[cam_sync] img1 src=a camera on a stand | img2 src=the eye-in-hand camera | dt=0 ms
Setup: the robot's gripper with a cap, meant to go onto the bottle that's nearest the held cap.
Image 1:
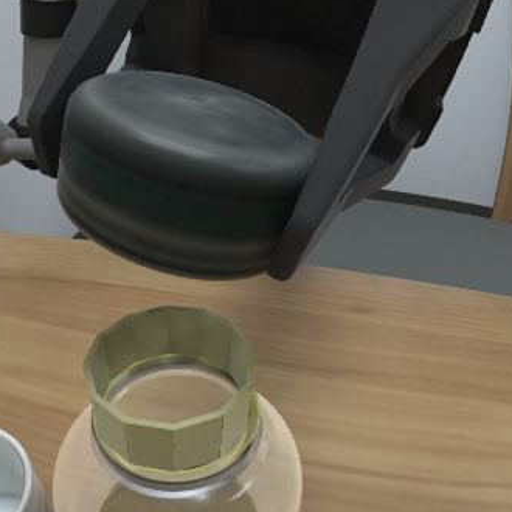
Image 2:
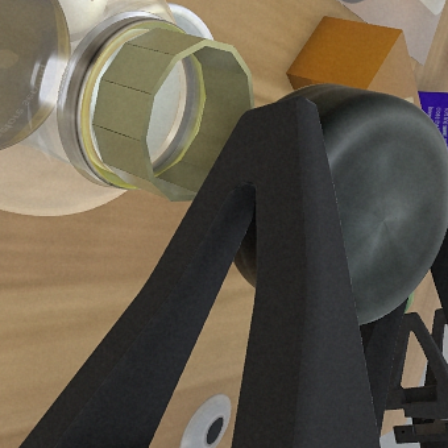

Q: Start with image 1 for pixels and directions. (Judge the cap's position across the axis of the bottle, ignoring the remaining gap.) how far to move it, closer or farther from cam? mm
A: closer, 5.7 mm
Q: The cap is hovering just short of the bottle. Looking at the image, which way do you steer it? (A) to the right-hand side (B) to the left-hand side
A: B
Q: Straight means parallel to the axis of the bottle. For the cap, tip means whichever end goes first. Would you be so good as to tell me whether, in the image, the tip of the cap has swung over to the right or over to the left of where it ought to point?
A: It has swung 17° over to the left.
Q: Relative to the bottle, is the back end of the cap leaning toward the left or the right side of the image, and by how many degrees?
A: Toward the right side, 17 degrees
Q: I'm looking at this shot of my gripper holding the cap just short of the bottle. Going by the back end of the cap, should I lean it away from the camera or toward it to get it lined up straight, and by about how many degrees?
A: Away from the camera, 7°
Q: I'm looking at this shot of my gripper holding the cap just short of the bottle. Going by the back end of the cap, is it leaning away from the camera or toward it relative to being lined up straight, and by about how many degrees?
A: Toward the camera, 7°
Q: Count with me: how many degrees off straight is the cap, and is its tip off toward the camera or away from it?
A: 7 degrees, away from the camera.
